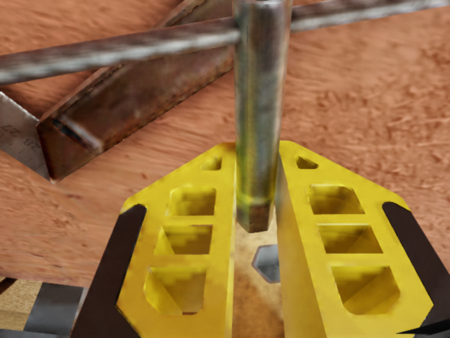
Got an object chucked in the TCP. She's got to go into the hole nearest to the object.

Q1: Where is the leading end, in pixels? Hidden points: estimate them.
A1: [254, 219]

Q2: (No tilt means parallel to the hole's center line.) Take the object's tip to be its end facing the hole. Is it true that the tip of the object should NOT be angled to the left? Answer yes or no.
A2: no

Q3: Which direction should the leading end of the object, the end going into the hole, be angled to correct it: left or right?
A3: left

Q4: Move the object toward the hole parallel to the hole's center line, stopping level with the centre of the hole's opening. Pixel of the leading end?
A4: [247, 261]

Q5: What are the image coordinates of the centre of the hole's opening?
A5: [275, 262]

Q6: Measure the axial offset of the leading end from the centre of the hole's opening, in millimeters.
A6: 26.0

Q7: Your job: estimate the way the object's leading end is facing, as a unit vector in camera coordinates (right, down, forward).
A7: [0.04, 0.69, 0.72]
